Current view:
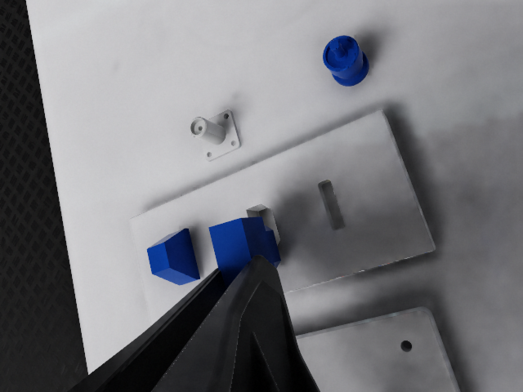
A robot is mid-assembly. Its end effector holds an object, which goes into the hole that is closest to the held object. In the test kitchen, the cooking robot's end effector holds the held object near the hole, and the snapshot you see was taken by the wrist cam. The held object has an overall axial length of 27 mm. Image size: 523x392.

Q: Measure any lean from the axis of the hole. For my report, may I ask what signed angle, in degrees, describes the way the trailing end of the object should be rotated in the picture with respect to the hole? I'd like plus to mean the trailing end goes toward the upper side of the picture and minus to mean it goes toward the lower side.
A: +4°

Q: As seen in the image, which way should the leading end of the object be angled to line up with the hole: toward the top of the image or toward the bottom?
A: bottom

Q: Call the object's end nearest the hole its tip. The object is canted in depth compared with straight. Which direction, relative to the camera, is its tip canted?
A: Away from the camera

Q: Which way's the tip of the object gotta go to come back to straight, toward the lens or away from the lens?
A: Toward

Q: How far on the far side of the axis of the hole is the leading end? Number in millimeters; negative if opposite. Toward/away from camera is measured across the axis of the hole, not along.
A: -2
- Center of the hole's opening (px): [263, 228]
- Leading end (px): [266, 247]
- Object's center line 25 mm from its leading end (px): [235, 255]
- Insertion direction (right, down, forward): [0.44, 0.09, 0.89]
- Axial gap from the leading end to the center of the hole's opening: 2 mm
